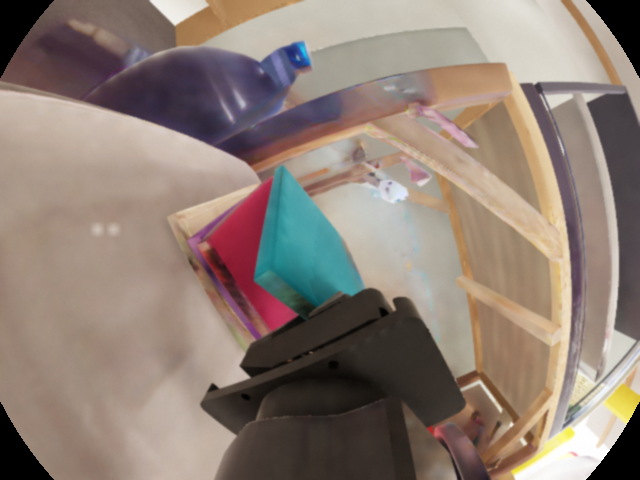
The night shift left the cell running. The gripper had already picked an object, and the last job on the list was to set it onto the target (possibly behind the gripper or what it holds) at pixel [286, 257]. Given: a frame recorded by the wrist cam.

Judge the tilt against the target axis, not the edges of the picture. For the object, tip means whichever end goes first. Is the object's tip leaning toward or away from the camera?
It's leaning away from the camera.
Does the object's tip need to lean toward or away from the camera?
It needs to lean toward the camera.
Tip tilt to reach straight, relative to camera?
5° toward the camera.
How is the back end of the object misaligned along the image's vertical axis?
Tilted up
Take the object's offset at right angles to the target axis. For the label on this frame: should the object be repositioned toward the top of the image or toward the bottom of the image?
Top
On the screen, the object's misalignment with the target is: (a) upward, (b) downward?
(b) downward
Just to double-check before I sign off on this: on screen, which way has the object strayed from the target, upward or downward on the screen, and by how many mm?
Downward, 9.1 mm
